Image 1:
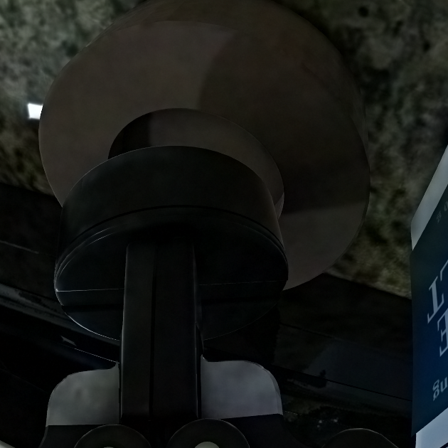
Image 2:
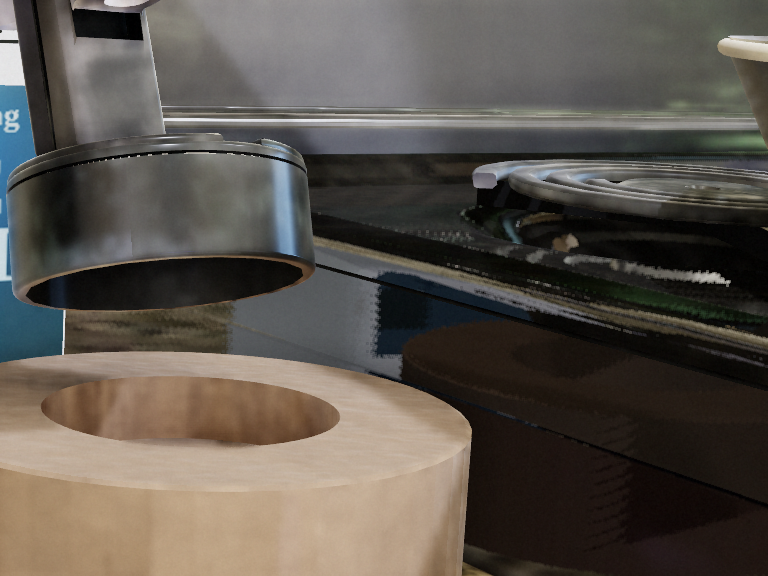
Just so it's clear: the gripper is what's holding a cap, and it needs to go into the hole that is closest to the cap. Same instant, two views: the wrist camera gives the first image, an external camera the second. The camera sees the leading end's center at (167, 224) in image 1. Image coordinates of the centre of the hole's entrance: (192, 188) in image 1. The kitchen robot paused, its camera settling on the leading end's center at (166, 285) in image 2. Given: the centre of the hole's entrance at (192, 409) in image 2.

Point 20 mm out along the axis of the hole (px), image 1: (173, 233)
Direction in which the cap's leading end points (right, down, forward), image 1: [-0.09, -0.83, 0.55]
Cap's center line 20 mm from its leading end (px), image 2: (157, 179)
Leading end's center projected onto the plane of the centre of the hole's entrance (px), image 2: (160, 414)
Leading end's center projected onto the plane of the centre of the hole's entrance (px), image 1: (192, 169)

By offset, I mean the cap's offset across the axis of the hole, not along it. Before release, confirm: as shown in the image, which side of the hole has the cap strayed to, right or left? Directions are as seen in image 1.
Left

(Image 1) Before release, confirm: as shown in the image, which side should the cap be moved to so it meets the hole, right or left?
Right

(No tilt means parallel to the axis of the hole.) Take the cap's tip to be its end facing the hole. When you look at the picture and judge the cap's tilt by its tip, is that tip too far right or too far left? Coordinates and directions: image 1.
The tip is too far left.

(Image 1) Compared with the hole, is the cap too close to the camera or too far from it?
Too close

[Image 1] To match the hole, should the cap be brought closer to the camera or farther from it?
Farther

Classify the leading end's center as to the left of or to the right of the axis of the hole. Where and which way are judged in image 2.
Left
